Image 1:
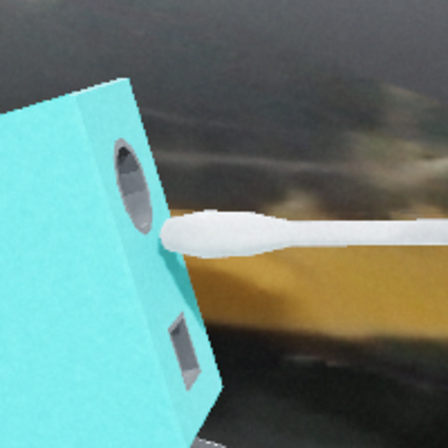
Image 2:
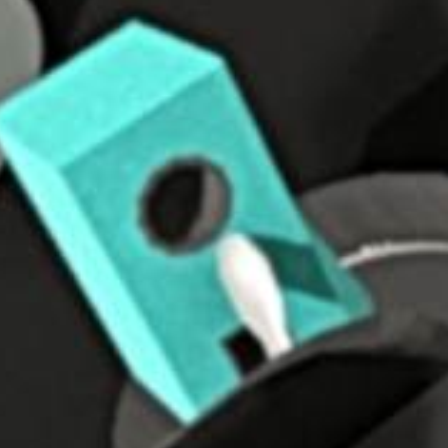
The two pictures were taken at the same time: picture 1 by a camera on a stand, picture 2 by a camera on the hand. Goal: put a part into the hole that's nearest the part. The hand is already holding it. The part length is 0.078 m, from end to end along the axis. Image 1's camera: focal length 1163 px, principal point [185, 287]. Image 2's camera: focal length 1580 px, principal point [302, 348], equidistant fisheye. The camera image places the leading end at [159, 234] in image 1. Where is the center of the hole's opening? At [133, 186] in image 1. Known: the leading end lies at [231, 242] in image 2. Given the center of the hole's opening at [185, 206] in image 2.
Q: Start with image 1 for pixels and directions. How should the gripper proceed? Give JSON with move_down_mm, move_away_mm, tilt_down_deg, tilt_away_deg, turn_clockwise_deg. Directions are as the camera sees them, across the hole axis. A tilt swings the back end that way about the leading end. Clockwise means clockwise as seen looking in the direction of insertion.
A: {"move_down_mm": -5.7, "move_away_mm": -3.0, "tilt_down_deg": -12, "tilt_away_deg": 15, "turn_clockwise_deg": 0}
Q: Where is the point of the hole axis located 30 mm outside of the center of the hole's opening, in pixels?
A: [414, 108]
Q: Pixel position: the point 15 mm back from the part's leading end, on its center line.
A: [286, 233]
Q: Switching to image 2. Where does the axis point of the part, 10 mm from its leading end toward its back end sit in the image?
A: [257, 299]
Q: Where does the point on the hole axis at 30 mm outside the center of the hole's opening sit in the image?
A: [328, 299]
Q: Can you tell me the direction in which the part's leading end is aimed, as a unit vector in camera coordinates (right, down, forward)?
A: [-0.29, -0.60, 0.74]
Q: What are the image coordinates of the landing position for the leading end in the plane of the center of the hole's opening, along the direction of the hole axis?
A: [229, 241]
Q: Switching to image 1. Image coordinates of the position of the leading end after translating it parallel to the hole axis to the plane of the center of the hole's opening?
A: [155, 236]
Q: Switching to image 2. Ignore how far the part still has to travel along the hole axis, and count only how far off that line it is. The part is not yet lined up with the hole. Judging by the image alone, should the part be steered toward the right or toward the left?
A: Toward the left
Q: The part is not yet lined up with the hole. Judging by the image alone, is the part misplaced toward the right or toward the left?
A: Toward the right
